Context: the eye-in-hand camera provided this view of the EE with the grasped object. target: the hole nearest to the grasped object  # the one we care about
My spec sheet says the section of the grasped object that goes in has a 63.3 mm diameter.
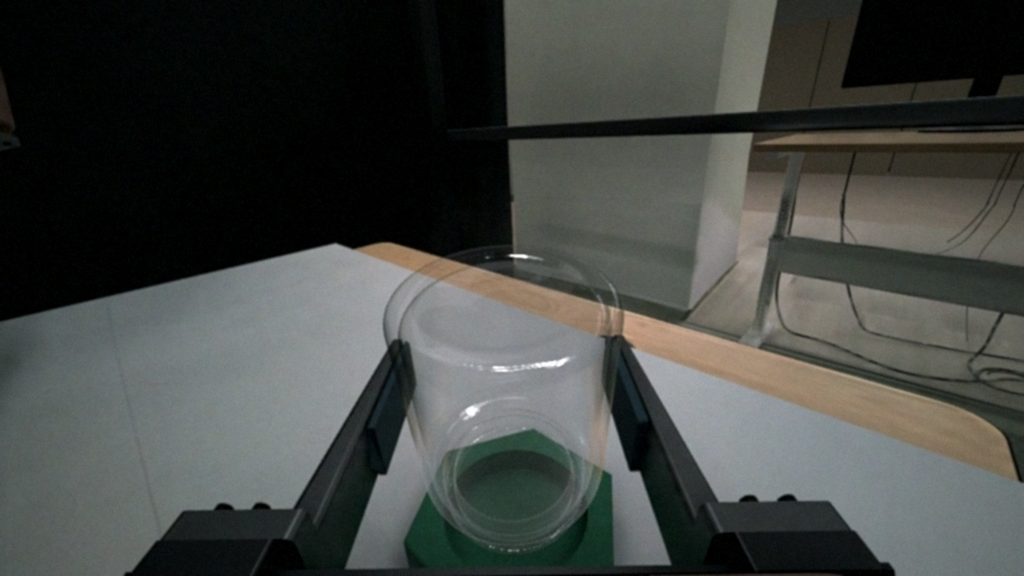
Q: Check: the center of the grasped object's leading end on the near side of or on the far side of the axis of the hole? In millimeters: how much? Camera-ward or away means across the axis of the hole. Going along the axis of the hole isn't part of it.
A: Far side, 4.9 mm

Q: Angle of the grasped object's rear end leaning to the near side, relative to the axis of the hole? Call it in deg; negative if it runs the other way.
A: 9

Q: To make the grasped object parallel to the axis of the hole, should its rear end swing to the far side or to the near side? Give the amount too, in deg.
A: Far side, 9°

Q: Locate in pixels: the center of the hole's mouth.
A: (515, 504)

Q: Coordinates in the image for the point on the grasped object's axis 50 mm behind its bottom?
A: (510, 405)

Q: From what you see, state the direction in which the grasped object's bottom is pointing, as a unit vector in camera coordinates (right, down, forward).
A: [0.04, 0.85, 0.53]

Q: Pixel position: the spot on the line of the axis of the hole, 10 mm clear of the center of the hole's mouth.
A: (514, 488)

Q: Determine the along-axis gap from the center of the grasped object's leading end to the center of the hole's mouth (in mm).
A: 8.9 mm

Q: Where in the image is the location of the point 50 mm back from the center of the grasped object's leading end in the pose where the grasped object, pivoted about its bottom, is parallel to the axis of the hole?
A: (509, 391)

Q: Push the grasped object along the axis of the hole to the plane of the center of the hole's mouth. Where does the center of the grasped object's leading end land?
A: (515, 495)

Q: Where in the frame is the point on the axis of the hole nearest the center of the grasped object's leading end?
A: (514, 490)
